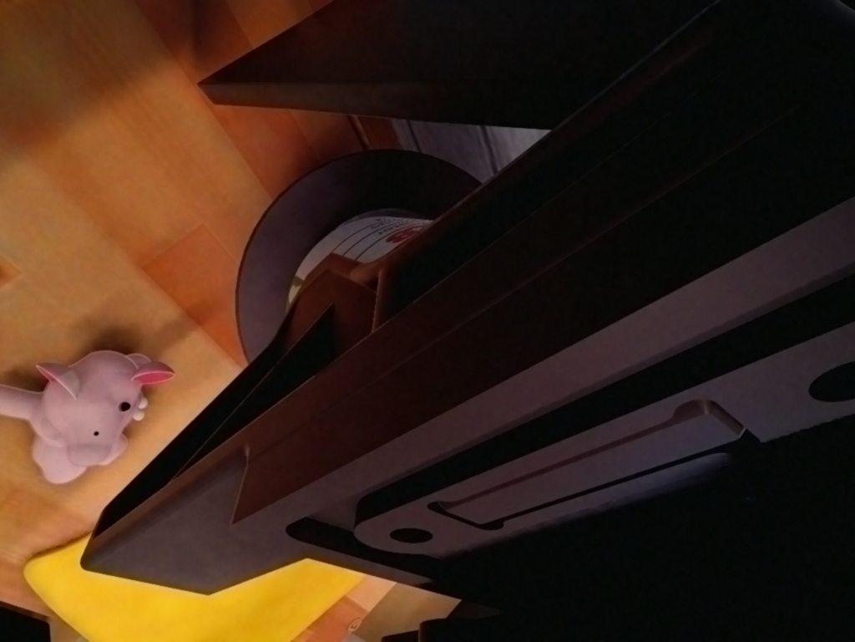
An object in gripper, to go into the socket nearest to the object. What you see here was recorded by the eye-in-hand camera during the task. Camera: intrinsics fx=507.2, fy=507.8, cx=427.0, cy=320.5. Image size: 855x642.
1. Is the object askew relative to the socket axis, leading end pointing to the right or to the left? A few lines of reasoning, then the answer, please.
Leading end at (382, 314)
10 mm back along its center line: (394, 320)
If it were straight, that would be at (387, 317)
The difference has a component of 6.7 px to the right
At about 3.06 px/mm, that's 6.7 / 3.06 = 2.2 mm
Its rear end leans asin(2.2 / 10) = 13° that way, so its leading end points to the left
Final answer: left

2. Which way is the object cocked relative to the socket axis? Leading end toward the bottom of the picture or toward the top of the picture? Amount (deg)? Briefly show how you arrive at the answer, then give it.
Leading end at (382, 314)
10 mm back along its center line: (394, 320)
If it were straight, that would be at (387, 317)
The difference has a component of 3.5 px toward the bottom of the picture
At about 3.08 px/mm, that's 3.5 / 3.08 = 1.1 mm
Its rear end leans asin(1.1 / 10) = 6° that way, so its leading end points toward the top of the picture
Final answer: 6° up
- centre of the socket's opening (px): (396, 306)
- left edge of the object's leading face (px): (285, 321)
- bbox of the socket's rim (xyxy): [297, 208, 487, 400]
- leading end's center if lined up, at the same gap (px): (401, 308)
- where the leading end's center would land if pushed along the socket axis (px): (378, 311)
